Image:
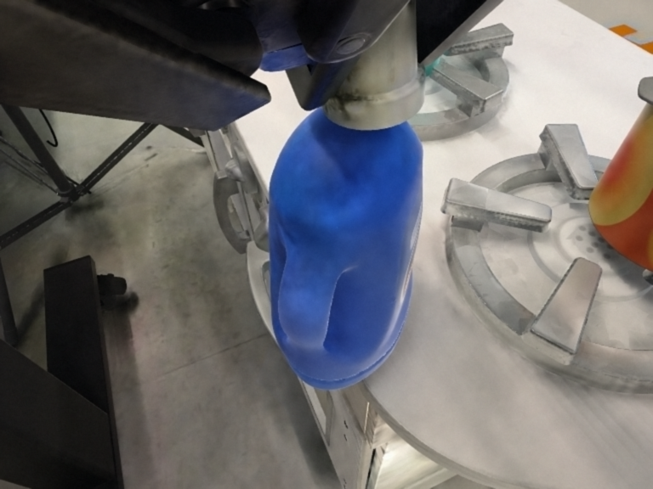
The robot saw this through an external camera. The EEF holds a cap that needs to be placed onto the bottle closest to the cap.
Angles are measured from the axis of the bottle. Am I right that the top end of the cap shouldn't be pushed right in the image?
No

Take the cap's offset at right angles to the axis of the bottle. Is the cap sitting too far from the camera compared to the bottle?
Yes

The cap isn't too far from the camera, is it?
Yes, it is.

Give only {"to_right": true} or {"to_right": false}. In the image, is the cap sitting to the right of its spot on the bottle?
{"to_right": true}

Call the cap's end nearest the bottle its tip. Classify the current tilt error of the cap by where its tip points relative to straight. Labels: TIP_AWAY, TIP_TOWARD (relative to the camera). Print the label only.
TIP_TOWARD
